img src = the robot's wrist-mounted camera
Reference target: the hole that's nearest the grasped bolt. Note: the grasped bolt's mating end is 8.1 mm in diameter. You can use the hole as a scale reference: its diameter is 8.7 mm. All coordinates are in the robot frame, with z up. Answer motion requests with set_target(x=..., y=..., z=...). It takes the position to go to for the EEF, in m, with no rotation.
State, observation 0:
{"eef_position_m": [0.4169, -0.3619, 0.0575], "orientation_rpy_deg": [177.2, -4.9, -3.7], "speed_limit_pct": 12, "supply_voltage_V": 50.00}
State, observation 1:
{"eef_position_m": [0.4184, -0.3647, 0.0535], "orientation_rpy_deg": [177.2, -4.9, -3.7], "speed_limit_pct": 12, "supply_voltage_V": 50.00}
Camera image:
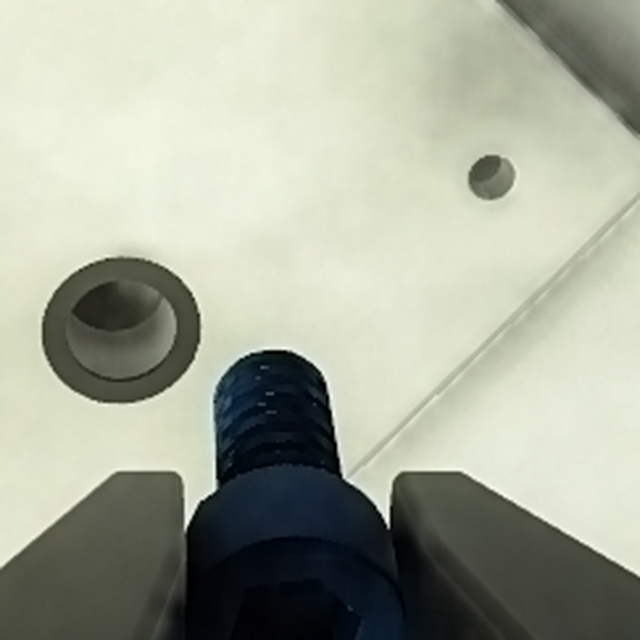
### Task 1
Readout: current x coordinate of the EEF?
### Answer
0.4184
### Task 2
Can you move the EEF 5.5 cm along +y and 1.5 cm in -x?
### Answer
set_target(x=0.4034, y=-0.3097, z=0.0535)
